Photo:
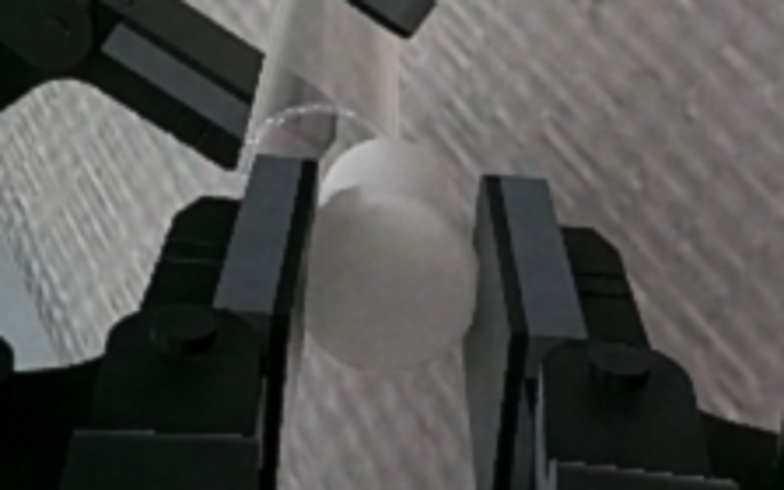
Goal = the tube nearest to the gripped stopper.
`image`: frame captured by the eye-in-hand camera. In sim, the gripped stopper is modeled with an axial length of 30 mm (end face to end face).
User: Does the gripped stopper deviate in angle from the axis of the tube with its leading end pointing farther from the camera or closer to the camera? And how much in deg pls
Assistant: Farther, 5°
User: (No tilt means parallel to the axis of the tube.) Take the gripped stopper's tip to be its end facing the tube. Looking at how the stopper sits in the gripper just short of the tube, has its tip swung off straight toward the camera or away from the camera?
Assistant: Its tip has swung 5° away from the camera.
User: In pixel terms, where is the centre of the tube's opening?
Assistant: (319, 183)
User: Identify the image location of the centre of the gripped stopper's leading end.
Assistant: (387, 201)
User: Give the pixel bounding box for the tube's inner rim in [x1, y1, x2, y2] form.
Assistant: [246, 115, 390, 251]
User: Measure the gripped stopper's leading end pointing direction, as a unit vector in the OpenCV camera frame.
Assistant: [-0.02, -0.10, 0.99]
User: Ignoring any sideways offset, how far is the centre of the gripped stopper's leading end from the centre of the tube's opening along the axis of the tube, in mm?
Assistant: 1.2 mm
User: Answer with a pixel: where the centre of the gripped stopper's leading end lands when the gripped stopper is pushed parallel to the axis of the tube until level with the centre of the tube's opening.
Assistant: (387, 197)
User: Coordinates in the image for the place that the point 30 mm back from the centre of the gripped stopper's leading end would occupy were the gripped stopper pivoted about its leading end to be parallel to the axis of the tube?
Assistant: (387, 314)
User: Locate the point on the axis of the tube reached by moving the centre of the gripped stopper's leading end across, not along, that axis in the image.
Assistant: (318, 187)
